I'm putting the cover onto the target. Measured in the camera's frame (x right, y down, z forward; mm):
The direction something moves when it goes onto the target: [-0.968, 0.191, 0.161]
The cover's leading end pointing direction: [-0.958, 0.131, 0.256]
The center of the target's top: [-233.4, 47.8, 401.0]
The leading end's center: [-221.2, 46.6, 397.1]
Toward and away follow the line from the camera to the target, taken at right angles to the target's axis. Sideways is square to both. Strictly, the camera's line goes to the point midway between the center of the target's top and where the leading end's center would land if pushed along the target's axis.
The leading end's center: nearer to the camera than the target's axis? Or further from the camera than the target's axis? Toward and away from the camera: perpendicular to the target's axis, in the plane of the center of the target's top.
Nearer
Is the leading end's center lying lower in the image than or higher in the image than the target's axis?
Lower
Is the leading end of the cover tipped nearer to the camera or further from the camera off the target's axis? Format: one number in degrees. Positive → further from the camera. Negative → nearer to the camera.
+6
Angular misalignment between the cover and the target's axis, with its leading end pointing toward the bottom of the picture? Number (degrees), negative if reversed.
-3
